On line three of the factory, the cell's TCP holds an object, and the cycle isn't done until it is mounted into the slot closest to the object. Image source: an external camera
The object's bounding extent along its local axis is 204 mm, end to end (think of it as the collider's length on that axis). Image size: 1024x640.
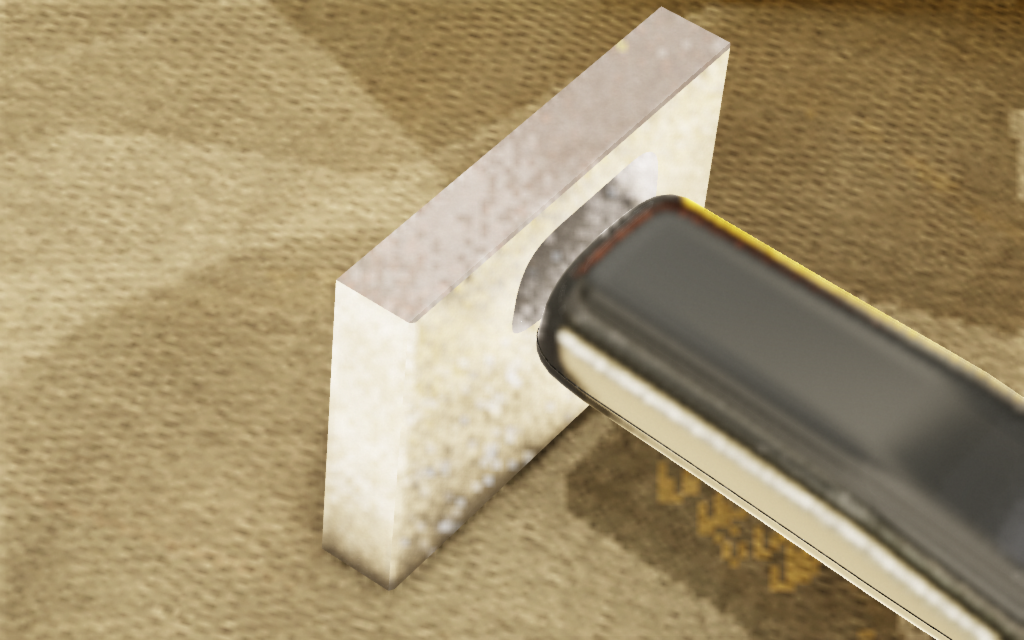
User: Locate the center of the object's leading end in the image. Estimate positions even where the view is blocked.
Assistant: [590, 263]
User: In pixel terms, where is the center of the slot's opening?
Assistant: [587, 240]
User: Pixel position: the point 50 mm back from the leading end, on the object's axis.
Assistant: [825, 412]
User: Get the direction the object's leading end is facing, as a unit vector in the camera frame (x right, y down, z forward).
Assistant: [-0.79, -0.52, 0.32]
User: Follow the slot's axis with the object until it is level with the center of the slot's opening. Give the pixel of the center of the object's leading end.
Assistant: [566, 249]
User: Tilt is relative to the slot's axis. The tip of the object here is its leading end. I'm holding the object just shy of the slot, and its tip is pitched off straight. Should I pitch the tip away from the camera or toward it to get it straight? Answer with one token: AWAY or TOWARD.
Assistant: AWAY
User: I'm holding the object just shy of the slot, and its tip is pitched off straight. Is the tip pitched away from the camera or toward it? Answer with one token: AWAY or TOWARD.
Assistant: TOWARD
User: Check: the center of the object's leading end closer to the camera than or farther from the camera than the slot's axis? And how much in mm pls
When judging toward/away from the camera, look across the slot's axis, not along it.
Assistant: closer, 7.0 mm
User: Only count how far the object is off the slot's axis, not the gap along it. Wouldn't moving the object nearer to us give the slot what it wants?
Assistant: No
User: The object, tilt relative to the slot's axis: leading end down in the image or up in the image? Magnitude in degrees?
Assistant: up, 3 degrees
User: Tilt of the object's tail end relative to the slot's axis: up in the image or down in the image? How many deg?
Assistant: down, 3 degrees
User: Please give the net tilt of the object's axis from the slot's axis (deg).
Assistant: 4 degrees
